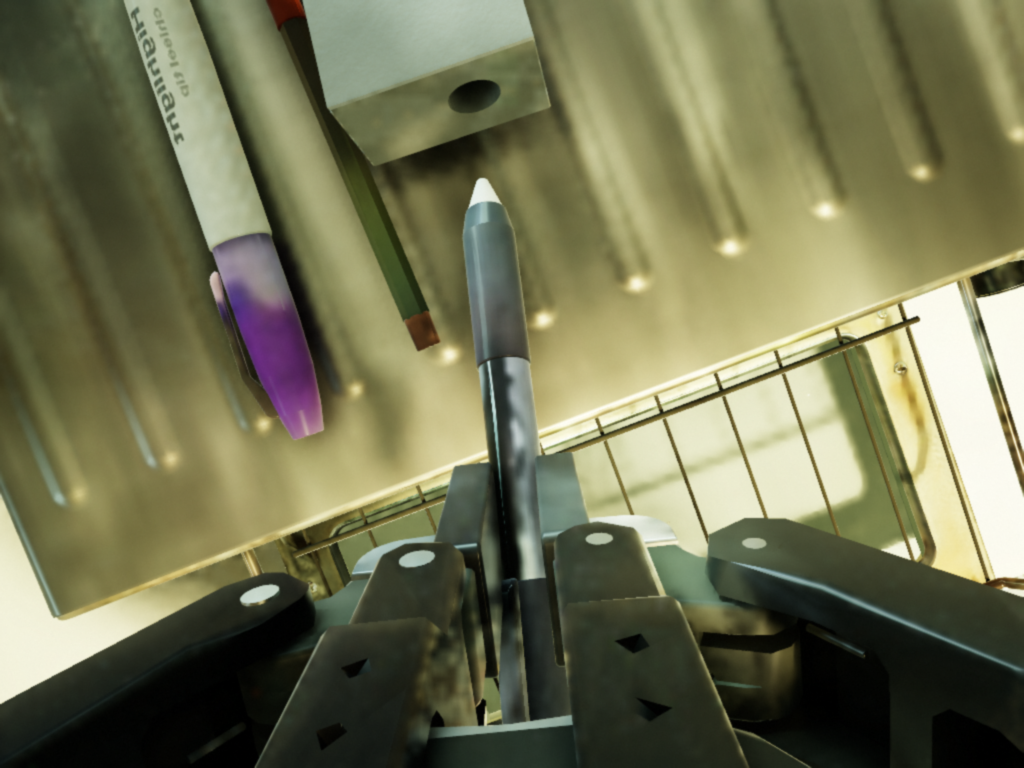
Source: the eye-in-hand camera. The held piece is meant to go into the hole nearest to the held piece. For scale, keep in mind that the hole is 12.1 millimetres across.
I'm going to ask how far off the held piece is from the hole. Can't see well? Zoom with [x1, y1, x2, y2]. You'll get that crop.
[320, 10, 650, 340]
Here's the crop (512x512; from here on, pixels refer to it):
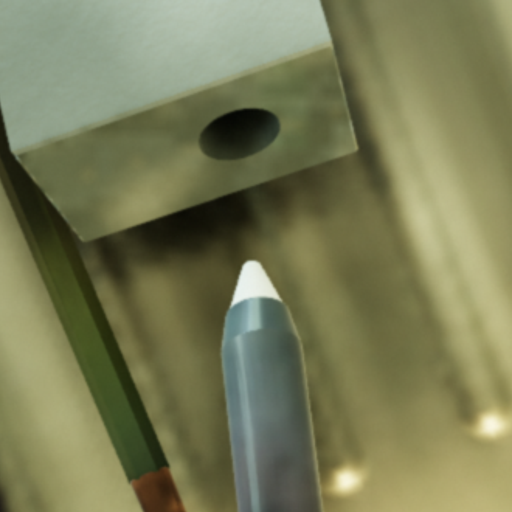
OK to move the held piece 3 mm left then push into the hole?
Not yet. That move goes the wrong way. Tilt the held piece's rear end 7° right and 9° to the far side, pivoting on its leading end. Shift the held piece 3 mm right. Then slide it straight in.
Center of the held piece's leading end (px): [251, 265]
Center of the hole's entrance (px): [239, 135]
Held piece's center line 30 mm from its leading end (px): [274, 456]
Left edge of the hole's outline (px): [198, 146]
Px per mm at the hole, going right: 7.0
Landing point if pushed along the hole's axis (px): [218, 143]
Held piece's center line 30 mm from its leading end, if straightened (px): [304, 462]
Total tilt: 11°
